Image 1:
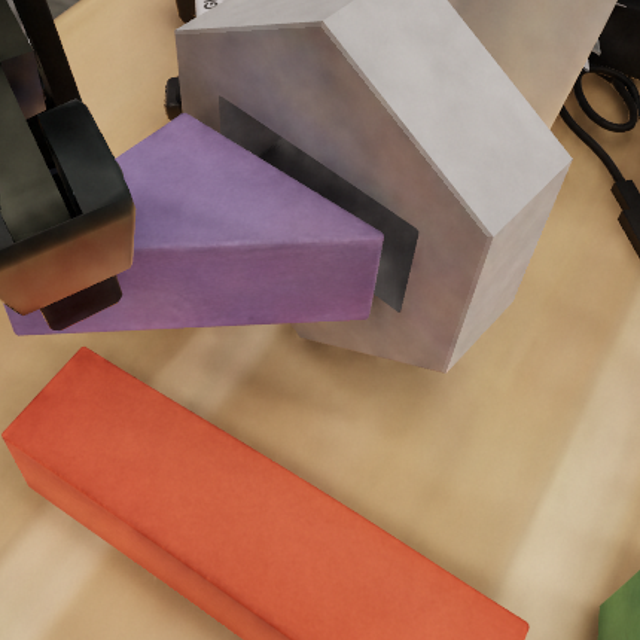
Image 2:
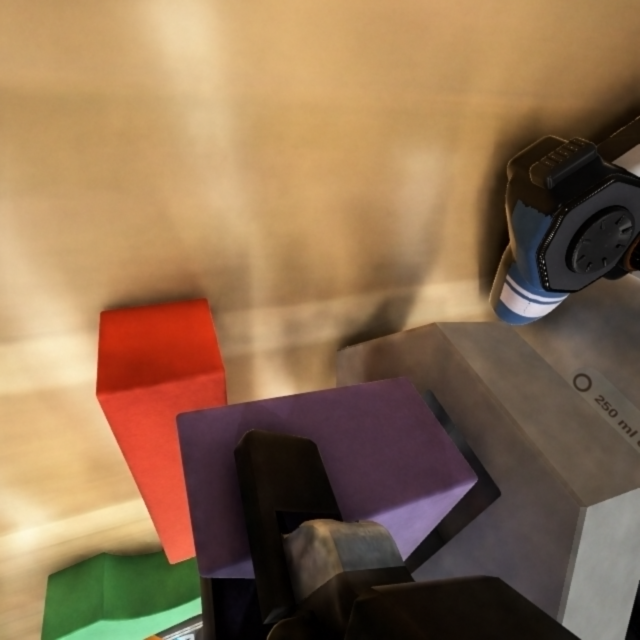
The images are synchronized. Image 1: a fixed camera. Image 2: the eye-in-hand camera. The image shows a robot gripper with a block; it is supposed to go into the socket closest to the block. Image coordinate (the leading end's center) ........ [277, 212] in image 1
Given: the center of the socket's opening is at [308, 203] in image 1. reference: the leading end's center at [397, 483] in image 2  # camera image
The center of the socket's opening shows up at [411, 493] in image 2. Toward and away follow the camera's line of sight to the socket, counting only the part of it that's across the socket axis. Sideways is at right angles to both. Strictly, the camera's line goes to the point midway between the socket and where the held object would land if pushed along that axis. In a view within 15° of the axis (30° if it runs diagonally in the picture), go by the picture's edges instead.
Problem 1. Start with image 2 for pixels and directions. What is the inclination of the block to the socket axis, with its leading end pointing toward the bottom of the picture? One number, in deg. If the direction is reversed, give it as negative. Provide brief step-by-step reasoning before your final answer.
Leading end at [397, 483]
50 mm back along its center line: [264, 524]
If it were straight, that would be at [265, 515]
The difference has a component of 8.5 px toward the bottom of the picture
At about 3.63 px/mm, that's 8.5 / 3.63 = 2.3 mm
Its back end leans asin(2.3 / 50) = 3° that way, so its leading end points toward the top of the picture
=> -3
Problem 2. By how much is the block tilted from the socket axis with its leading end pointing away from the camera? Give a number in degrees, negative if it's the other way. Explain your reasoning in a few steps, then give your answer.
If it were straight, the block would be seen about 56° from end-on
It's seen about 58° from end-on
Its back end leans 58 - 56 = 2° further from the camera, so its leading end points nearer to the camera
=> -2
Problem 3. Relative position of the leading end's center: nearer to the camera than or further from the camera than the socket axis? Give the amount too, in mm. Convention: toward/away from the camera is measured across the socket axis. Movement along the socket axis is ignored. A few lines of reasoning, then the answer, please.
Image 2: leading end at [397, 483], socket at [411, 493]
Image 1: leading end at [277, 212], socket at [308, 203]
Let g be the gap along the axis, d the offset away from image 2's camera, and s the offset downward in image 2
s ≈ -4.4 mm
In image 2 it looks 3.5 mm out along the axis: 0.81 g + 0.58 d + 0.01 s = 3.5
In image 1 it looks -3.8 mm across the axis (down is positive): 0.99 d - 0.15 s = -3.8
Solving: g = 7.6 mm, d = -4.5 mm
=> nearer, 4.5 mm
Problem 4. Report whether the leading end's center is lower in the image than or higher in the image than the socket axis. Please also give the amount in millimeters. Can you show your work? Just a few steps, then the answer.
Leading end at [397, 483], socket at [411, 493]
Gap along the axis ≈ 7.7 mm
Pushed straight in, it lands at [414, 479]
Its miss has a component of 13.0 px toward the top of the picture
Scale that way ≈ 2.98 px/mm
Offset = 13.0 / 2.98 = 4.4 mm
=> higher, 4.4 mm
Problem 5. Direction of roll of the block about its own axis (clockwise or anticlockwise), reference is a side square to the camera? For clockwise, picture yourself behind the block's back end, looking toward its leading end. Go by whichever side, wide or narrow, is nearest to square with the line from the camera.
anticlockwise
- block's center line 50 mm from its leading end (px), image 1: [157, 315]
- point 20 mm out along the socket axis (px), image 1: [262, 240]
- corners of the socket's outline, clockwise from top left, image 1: [218, 94], [420, 230], [400, 313], [223, 182]
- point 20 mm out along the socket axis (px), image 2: [366, 505]
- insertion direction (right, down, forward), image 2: [0.90, -0.01, 0.45]
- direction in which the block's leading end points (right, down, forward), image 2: [0.90, -0.07, 0.43]
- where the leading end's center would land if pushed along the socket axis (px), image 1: [294, 198]
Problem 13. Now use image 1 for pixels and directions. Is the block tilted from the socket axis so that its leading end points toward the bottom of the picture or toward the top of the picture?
up
